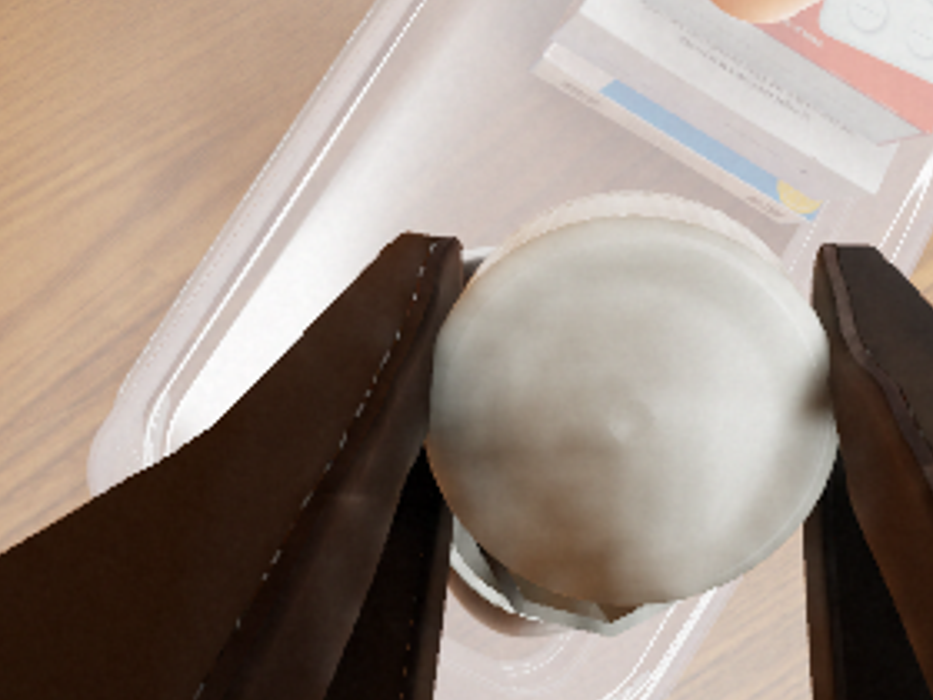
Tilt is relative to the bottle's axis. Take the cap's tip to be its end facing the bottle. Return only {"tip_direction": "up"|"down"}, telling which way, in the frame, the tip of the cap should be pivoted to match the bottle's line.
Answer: {"tip_direction": "down"}
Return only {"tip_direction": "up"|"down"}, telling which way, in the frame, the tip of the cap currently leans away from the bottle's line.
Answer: {"tip_direction": "up"}
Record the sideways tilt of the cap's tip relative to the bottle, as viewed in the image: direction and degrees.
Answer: Right, 12.9°
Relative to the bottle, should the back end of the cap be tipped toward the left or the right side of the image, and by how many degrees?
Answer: Toward the right side, 12.9 degrees
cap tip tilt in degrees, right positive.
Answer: 12.9
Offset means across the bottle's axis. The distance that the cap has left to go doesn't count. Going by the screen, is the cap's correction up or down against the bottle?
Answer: The correction is down on the screen.
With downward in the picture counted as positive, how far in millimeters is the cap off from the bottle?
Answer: -14.8 mm
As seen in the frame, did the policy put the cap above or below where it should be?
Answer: Above
